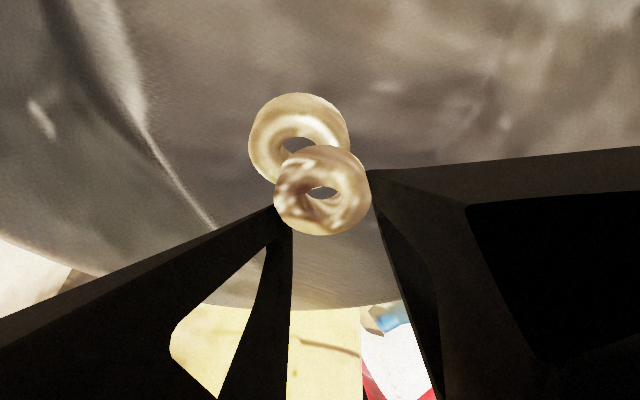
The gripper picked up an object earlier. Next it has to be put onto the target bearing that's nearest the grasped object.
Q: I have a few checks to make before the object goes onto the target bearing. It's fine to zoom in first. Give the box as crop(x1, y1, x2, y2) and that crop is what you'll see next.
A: crop(200, 80, 470, 350)
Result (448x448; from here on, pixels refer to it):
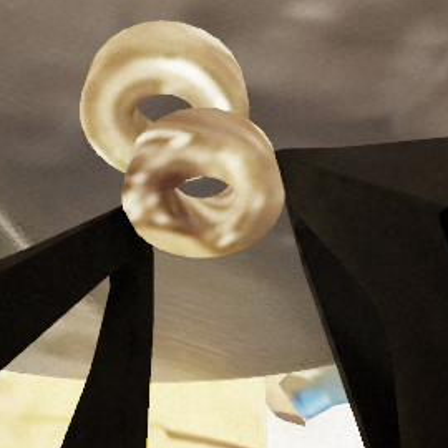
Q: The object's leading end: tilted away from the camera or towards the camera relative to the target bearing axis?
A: away
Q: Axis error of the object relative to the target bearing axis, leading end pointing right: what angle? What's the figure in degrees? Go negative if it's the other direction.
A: 1
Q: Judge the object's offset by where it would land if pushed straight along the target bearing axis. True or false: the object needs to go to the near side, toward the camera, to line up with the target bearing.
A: True
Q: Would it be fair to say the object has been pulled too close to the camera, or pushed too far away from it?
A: pushed
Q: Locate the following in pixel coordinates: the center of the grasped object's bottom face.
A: (202, 175)
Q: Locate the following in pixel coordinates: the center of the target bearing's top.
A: (165, 123)
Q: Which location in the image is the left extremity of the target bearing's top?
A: (80, 122)
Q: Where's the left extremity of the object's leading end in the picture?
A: (127, 174)
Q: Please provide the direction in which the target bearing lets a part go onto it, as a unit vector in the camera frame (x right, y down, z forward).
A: [-0.02, -0.73, 0.68]
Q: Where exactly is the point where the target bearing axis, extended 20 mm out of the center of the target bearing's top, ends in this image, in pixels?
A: (162, 182)
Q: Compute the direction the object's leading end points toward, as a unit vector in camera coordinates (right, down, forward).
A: [-0.02, -0.64, 0.77]
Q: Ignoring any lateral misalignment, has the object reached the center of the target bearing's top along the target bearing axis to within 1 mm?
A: no
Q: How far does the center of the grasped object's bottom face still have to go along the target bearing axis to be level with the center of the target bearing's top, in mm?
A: 12.0 mm
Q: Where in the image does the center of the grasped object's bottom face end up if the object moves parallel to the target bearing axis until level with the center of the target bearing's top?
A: (200, 141)
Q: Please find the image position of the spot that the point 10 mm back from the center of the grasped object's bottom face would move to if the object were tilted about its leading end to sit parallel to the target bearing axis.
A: (203, 207)
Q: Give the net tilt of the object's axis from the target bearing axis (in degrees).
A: 7 deg
